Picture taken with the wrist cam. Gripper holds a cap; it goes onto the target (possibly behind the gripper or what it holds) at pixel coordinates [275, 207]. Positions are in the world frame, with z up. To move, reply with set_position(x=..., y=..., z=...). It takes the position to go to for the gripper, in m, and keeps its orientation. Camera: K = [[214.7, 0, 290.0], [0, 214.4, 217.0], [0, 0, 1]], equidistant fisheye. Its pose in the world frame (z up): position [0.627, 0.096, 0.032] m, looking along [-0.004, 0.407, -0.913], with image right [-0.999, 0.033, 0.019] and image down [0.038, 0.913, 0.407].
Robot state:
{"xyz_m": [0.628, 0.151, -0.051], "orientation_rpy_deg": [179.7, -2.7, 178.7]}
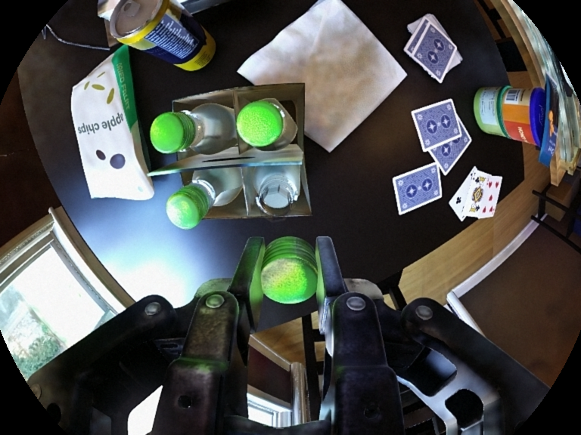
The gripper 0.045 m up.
set_position(x=0.628, y=0.151, z=-0.006)
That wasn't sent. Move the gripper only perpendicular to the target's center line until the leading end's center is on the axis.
set_position(x=0.635, y=0.138, z=-0.051)
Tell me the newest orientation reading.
[179.7, -2.7, 178.7]
